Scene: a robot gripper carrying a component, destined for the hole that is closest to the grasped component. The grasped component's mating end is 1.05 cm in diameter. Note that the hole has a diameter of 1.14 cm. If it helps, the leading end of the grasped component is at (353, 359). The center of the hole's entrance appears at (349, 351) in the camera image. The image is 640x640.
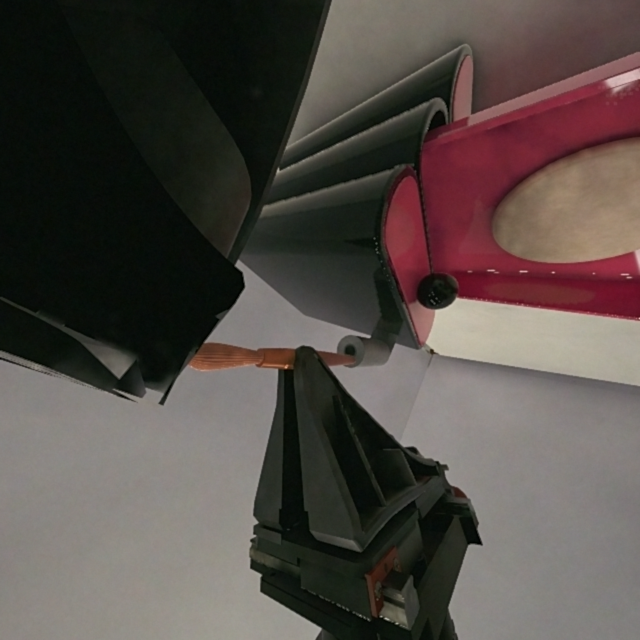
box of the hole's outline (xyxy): [344, 344, 355, 357]
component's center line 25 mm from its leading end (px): (336, 359)
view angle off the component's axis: 30°
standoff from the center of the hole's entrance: 1.0 mm
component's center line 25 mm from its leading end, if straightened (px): (336, 359)
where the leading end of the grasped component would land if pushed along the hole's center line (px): (353, 359)
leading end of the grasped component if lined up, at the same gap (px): (349, 351)

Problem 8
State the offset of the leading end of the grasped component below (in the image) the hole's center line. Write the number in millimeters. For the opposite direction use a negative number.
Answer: +7.3

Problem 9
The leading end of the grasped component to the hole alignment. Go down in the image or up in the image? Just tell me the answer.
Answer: up

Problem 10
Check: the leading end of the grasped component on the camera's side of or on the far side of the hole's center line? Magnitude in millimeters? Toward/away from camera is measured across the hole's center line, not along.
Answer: 4.0 mm to the camera's side

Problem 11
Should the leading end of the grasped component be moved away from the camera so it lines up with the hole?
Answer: yes
